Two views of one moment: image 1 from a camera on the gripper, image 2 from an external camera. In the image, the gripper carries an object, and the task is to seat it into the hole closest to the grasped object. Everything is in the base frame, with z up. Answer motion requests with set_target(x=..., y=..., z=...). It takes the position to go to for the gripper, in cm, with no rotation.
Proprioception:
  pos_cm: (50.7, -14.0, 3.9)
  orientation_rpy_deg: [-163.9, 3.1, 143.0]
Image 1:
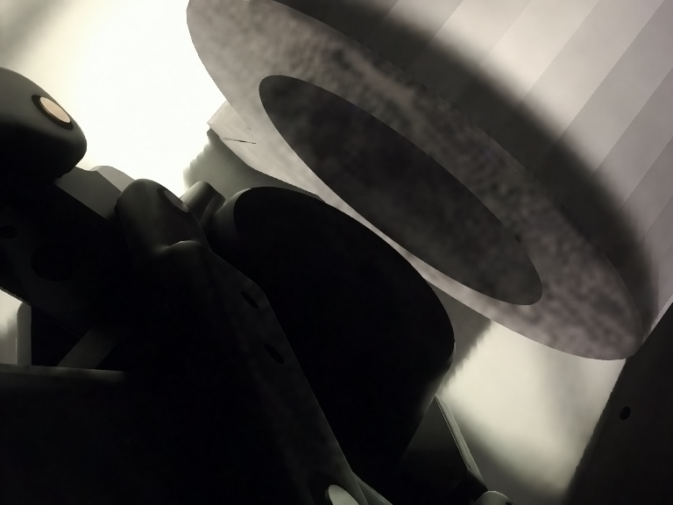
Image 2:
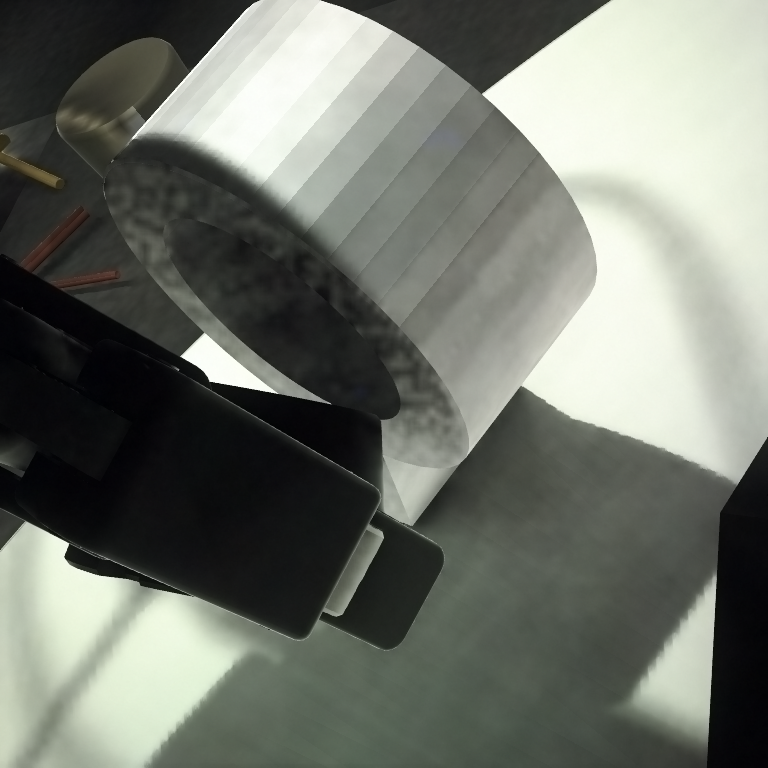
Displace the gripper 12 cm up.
set_target(x=50.7, y=-14.0, z=15.9)
